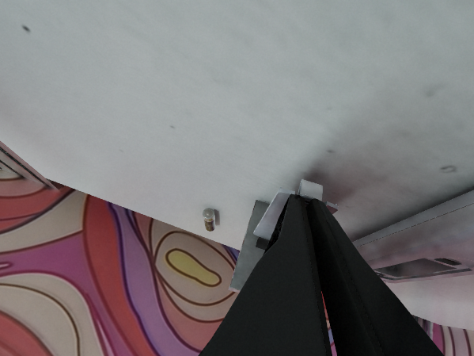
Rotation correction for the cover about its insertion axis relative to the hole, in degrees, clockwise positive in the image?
+3
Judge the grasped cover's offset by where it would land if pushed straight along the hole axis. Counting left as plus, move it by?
-6 mm
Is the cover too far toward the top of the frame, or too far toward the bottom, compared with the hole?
Too far toward the top
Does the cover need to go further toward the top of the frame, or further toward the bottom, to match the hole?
Further toward the bottom
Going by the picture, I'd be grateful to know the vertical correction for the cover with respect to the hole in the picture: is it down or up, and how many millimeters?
Down, 4 mm
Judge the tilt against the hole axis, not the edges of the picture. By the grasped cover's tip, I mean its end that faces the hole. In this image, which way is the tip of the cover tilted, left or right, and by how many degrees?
Left, 3 degrees
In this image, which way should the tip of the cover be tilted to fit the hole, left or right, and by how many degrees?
Right, 3 degrees
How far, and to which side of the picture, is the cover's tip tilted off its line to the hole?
3° to the left
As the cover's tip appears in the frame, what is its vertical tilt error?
Tip tilted down
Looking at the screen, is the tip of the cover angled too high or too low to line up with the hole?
Too low
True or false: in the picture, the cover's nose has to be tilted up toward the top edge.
True
